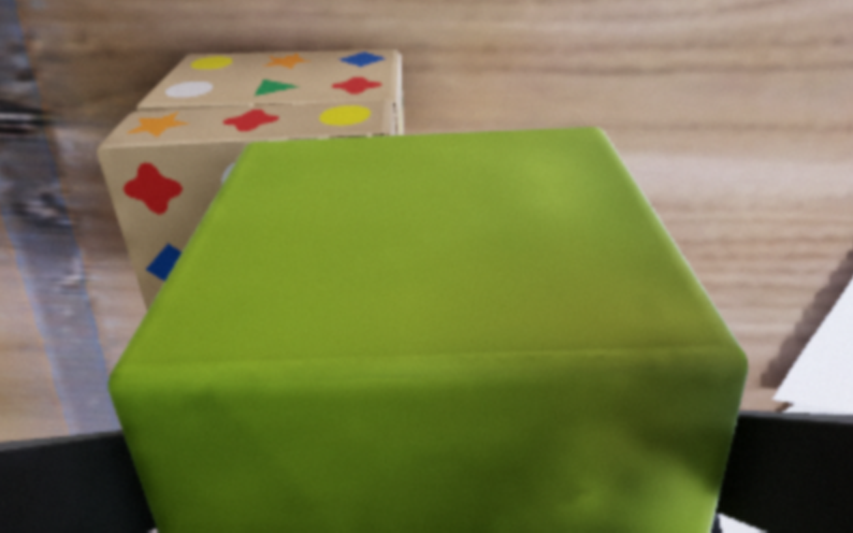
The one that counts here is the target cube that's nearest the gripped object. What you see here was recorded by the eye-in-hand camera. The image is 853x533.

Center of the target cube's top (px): [264, 264]
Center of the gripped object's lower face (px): [429, 278]
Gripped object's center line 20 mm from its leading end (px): [431, 356]
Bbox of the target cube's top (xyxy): [90, 132, 408, 371]
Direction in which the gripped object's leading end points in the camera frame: [0.01, -0.46, 0.89]
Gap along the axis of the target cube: 14.4 mm
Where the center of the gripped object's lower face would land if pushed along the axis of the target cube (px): [428, 235]

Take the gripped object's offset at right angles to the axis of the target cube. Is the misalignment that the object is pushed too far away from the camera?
No

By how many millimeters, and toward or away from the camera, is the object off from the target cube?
12.8 mm toward the camera.

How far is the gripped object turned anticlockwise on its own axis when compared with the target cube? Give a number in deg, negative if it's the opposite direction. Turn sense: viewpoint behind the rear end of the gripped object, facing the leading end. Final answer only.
0

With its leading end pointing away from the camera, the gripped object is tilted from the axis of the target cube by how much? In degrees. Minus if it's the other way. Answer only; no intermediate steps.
1

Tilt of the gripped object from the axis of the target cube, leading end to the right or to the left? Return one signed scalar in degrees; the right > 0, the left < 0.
1

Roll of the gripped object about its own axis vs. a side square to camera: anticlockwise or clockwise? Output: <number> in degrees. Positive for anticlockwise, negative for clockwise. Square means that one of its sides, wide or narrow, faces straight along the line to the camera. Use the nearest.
2
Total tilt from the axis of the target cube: 1°
